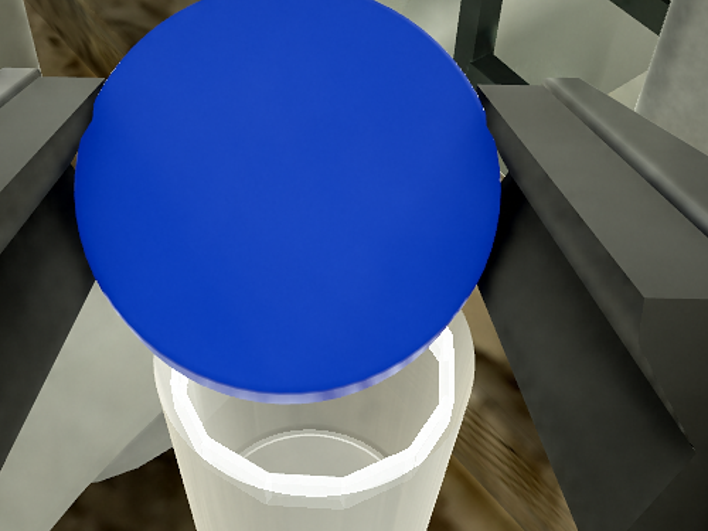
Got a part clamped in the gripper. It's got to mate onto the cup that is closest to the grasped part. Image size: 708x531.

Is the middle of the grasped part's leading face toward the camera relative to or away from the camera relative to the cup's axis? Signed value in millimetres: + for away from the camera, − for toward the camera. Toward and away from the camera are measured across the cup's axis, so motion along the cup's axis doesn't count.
0.1

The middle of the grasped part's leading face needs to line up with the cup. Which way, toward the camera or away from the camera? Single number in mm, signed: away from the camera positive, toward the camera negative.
-0.1

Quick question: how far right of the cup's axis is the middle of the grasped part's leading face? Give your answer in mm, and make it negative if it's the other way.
-3.4

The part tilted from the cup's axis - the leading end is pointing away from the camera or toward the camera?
away

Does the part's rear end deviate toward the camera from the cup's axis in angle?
yes
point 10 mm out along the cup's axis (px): (314, 317)
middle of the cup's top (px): (313, 359)
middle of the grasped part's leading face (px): (287, 205)
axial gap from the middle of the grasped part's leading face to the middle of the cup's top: 31.9 mm
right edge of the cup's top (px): (457, 359)
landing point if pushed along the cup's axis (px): (289, 358)
